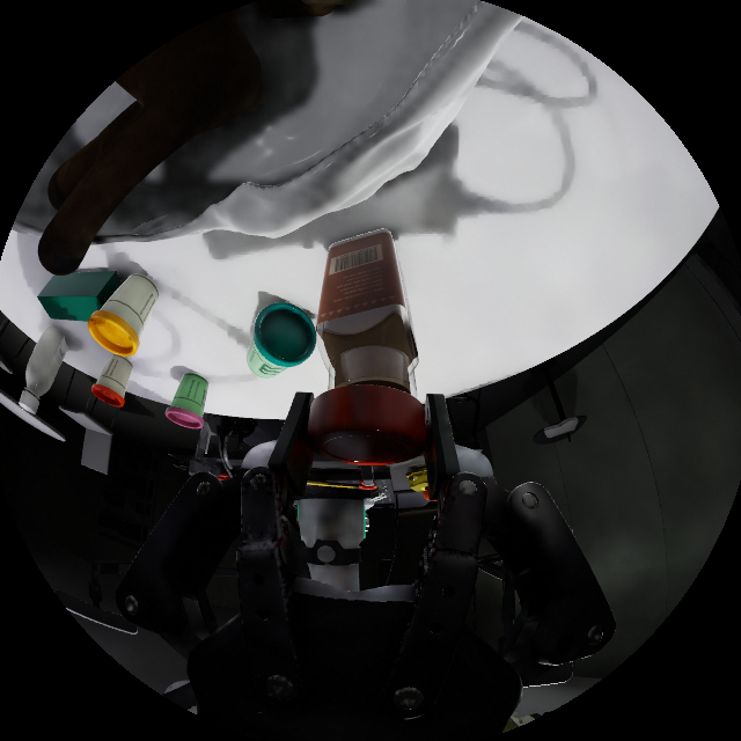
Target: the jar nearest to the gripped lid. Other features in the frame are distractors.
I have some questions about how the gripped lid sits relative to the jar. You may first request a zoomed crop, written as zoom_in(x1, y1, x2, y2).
zoom_in(220, 260, 440, 480)
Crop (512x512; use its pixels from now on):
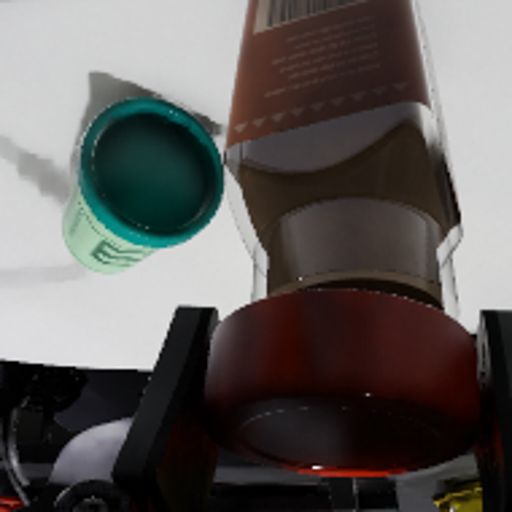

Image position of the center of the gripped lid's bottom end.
[343, 357]

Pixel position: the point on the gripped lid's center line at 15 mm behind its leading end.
[339, 442]

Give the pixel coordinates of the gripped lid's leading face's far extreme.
[345, 406]

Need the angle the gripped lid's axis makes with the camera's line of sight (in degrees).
64°

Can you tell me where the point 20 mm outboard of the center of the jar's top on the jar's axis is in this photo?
[359, 430]

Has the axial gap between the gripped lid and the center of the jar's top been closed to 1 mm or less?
No

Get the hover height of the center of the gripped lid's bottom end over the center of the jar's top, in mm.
8.8 mm

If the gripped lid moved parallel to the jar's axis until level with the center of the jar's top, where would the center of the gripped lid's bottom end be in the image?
[341, 311]

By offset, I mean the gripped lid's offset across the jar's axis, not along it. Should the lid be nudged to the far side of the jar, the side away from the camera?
Yes

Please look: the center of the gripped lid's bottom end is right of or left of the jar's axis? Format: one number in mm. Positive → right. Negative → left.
-2.2

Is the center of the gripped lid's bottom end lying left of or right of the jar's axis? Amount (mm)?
Left, 2.2 mm

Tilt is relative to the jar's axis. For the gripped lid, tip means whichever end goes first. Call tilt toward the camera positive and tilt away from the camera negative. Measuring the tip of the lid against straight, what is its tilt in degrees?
-2°

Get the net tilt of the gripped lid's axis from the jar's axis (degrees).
4°
